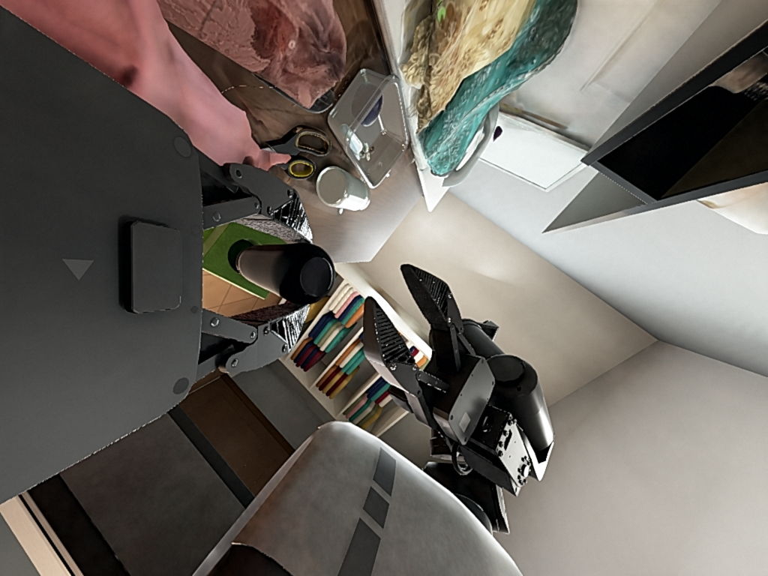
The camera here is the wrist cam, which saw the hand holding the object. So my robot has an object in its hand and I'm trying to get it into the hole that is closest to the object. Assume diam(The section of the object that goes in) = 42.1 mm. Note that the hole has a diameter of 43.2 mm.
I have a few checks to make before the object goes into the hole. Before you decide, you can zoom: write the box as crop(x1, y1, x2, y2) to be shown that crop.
crop(200, 190, 370, 360)
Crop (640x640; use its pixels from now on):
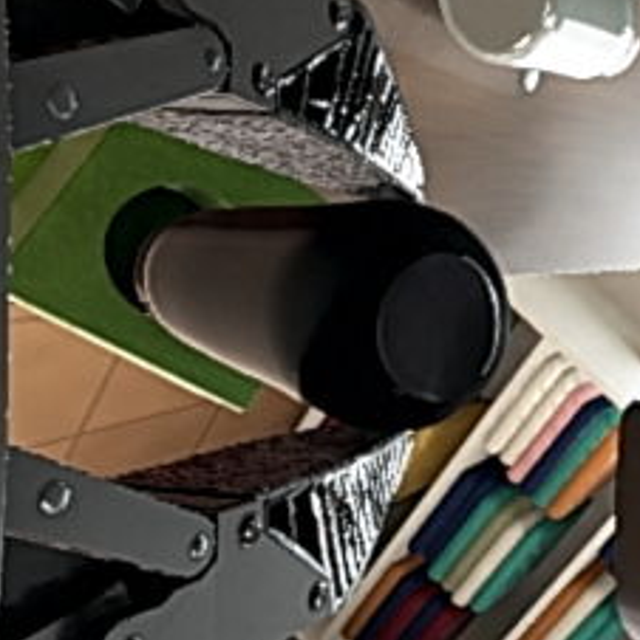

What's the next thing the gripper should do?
Shift the object 5.4 mm toward the top of the picture. Then push it straight in.
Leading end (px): (205, 276)
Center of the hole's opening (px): (184, 254)
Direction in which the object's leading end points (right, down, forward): [-0.73, -0.15, 0.66]
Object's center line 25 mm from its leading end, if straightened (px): (239, 282)
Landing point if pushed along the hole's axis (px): (180, 271)
